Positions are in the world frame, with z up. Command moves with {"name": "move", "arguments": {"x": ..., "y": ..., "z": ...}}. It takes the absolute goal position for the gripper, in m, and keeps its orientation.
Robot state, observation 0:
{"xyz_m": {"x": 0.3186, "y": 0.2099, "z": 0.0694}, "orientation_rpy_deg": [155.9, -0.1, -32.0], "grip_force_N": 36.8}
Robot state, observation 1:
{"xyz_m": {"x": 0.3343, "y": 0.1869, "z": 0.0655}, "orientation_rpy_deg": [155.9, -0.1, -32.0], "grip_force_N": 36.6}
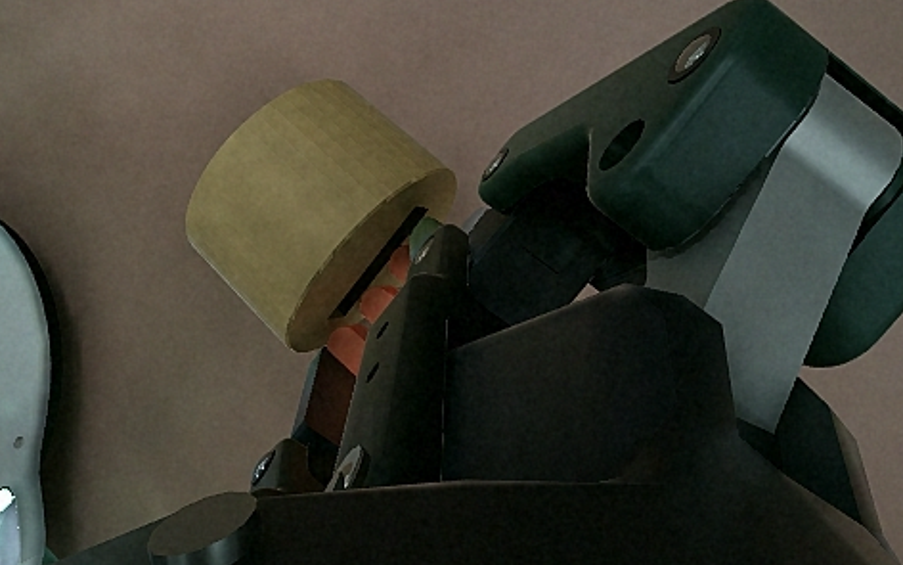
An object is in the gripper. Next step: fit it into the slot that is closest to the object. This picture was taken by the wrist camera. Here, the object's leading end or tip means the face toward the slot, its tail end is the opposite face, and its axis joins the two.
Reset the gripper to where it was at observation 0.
{"name": "move", "arguments": {"x": 0.3186, "y": 0.2099, "z": 0.0694}}
